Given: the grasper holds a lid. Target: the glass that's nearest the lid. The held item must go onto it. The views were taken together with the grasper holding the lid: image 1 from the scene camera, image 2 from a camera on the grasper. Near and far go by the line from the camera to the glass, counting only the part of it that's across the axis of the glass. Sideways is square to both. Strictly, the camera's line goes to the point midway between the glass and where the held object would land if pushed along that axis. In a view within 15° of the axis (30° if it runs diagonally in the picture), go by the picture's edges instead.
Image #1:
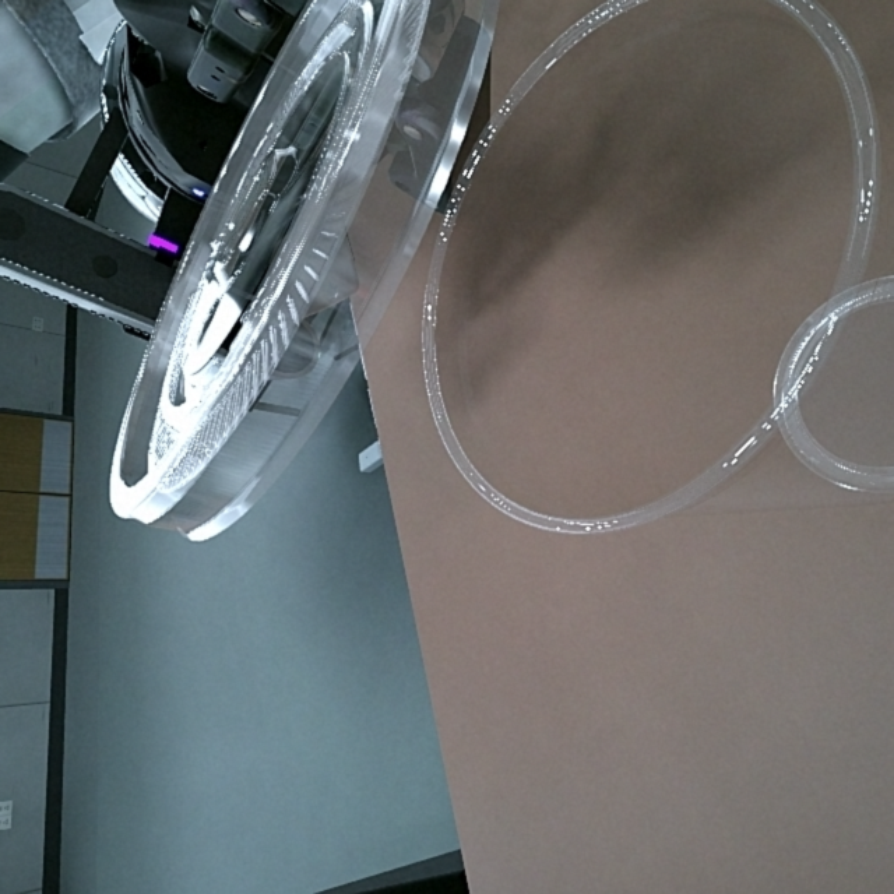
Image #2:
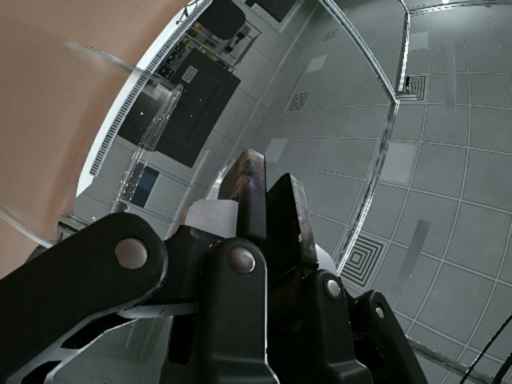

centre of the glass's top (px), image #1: (574,260)
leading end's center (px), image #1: (300,243)
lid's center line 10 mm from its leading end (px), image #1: (243,211)
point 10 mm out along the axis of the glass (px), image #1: (535,243)
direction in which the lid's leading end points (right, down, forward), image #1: [0.79, 0.35, 0.50]
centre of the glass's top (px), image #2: (131,177)
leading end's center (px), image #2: (195,246)
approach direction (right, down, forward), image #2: [-0.74, -0.40, -0.55]
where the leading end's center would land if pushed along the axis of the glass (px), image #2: (116,216)
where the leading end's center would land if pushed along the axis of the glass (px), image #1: (501,307)

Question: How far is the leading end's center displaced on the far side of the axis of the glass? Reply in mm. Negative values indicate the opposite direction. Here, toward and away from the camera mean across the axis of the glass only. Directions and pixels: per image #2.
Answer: -1.4

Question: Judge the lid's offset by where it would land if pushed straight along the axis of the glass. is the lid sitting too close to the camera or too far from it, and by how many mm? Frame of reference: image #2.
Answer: too close to the camera, 1.4 mm

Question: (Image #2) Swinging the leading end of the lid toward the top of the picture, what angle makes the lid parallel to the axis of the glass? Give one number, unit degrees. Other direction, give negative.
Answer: 0

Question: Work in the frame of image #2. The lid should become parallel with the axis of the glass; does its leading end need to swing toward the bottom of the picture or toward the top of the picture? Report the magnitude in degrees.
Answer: 0°

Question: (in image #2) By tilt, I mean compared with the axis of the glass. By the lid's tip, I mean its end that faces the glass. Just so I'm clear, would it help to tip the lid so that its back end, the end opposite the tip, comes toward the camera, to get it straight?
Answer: No

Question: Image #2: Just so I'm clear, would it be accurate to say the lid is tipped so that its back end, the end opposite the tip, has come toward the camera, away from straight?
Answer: Yes
